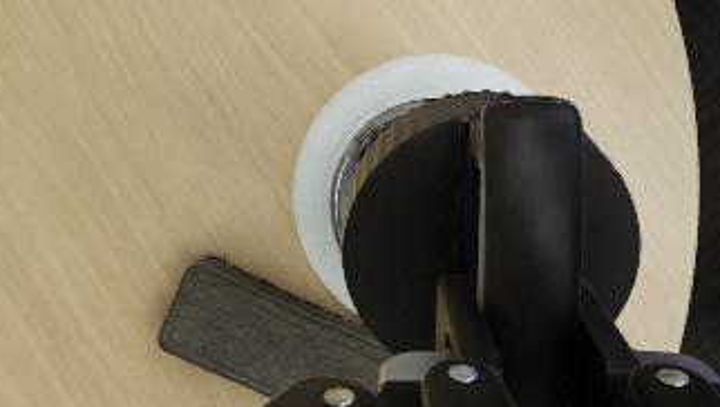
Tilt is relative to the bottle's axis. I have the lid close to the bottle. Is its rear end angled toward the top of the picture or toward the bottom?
Bottom
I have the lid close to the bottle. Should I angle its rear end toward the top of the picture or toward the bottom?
Top
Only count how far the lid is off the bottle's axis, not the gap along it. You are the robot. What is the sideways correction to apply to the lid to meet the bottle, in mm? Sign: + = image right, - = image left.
-10.6 mm
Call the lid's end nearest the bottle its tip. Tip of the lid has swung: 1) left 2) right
1
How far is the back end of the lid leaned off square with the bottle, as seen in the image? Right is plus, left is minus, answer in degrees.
4.5°
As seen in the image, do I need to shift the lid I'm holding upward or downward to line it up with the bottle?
upward
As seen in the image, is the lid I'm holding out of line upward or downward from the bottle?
downward
